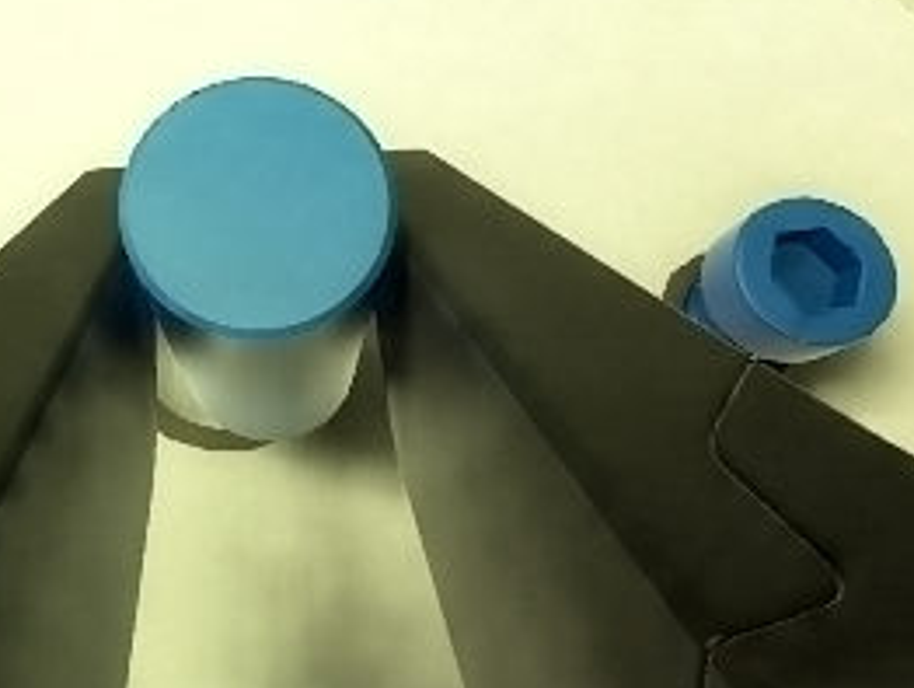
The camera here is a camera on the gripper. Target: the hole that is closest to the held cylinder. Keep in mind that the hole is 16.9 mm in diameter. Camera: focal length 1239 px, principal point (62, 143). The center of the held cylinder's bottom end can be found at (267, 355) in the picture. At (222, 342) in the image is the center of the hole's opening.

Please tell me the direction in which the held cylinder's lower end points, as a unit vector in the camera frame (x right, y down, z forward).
[0.17, 0.34, 0.93]
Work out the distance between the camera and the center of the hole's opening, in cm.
12.8 cm
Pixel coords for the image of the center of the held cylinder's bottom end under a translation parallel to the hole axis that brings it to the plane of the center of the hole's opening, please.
(264, 367)
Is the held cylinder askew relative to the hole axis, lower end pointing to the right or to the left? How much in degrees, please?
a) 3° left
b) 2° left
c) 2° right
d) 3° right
d
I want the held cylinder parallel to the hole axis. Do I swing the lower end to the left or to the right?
Left
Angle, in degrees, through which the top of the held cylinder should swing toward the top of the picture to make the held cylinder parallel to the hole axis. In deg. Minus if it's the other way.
0
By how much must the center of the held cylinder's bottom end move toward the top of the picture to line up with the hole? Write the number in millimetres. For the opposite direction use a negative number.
+3
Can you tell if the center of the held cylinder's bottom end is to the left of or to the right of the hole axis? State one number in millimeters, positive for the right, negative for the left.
+4
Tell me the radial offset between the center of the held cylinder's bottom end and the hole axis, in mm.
5 mm
